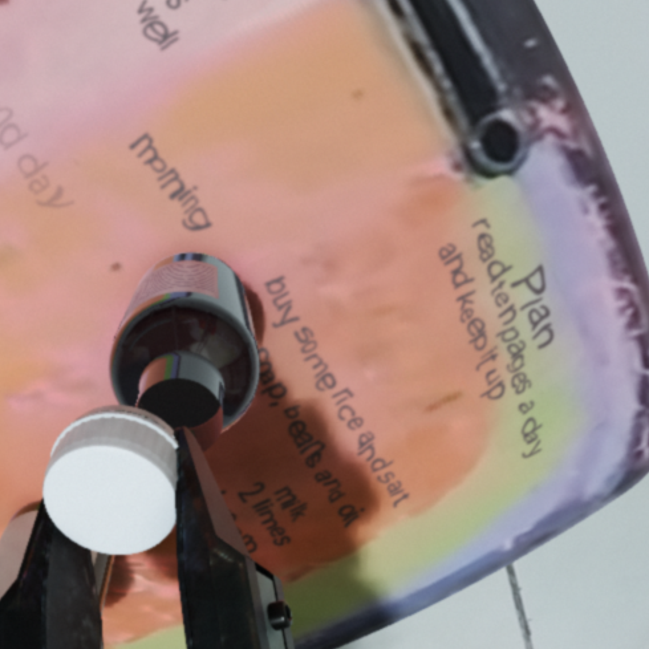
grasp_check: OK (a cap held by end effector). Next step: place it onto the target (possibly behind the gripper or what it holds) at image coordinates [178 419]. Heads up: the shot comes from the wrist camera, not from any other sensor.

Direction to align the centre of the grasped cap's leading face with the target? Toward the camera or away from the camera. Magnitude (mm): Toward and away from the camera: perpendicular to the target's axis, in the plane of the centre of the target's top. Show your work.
Leading end at [123, 460], target at [178, 419]
Gap along the axis ≈ 13.6 mm
Pushed straight on, it lands at [130, 432]
Its miss has a component of 21.2 px away from the camera
Scale that way ≈ 3.83 px/mm
Offset = 21.2 / 3.83 = 5.5 mm
Final answer: Toward, 5.5 mm
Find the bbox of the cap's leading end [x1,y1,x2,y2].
[60, 403, 187, 511]
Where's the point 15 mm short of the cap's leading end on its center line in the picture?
[110, 499]
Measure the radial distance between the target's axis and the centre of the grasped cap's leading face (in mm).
11.7 mm
